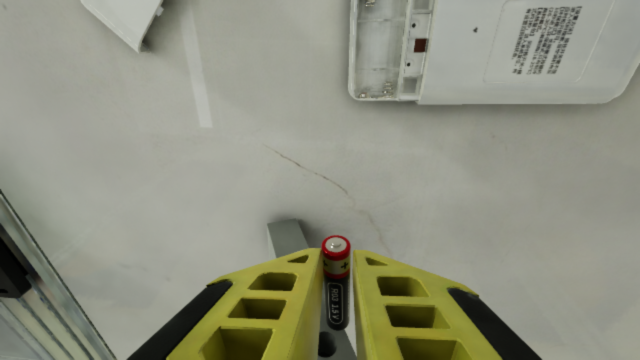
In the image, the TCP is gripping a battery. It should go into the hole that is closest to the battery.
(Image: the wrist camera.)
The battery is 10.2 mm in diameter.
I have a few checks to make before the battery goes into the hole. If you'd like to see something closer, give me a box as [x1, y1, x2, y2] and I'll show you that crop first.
[260, 220, 400, 360]
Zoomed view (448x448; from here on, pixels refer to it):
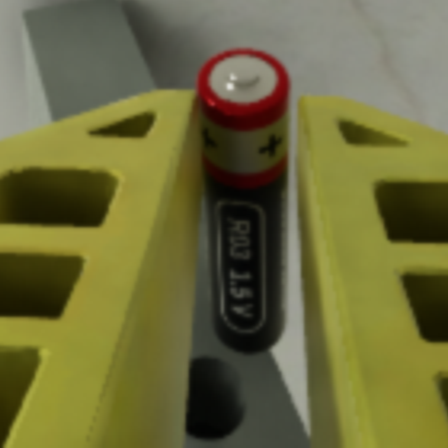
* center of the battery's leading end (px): (248, 319)
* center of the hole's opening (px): (207, 396)
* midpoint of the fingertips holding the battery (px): (244, 112)
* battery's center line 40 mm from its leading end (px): (243, 101)
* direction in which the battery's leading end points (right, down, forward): [0.05, 0.87, 0.50]
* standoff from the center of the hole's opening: 15 mm
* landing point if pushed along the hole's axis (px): (240, 383)
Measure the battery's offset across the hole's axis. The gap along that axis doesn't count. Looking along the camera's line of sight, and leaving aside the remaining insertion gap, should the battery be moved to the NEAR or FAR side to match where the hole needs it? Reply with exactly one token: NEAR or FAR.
NEAR
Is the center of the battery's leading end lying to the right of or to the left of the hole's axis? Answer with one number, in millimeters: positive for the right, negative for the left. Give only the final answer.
4
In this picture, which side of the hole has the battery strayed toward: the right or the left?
It has strayed toward the right.
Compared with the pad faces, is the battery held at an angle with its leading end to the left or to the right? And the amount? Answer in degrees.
0°
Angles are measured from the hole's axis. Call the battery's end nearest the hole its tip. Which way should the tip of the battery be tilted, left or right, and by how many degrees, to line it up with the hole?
Left, 5 degrees
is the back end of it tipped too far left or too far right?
left
